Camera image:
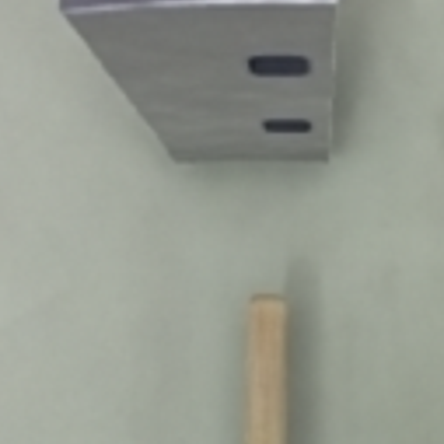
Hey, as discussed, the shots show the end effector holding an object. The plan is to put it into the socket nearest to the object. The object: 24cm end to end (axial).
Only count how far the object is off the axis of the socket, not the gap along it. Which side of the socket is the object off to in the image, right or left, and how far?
Left, 3.0 mm
